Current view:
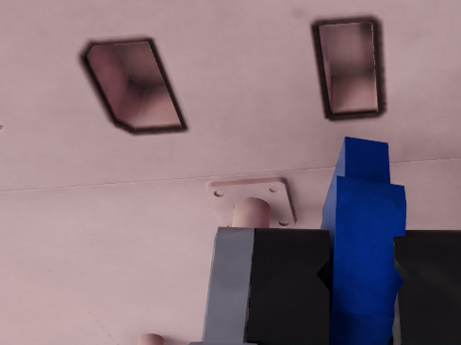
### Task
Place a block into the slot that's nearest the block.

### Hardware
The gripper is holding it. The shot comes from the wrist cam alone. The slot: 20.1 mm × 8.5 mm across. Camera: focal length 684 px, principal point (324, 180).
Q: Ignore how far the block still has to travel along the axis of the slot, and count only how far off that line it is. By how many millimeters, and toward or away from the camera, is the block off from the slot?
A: 3 mm away from the camera.
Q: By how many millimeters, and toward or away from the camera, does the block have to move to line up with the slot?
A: 3 mm toward the camera.
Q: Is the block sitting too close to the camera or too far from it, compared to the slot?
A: Too far
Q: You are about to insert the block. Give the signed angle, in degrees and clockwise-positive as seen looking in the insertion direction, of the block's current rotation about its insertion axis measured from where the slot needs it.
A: +17°
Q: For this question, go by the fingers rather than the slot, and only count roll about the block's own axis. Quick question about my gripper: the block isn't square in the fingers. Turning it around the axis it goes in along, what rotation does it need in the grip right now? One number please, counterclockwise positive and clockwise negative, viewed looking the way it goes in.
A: 9°
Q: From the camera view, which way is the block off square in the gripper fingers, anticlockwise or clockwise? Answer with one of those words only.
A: clockwise
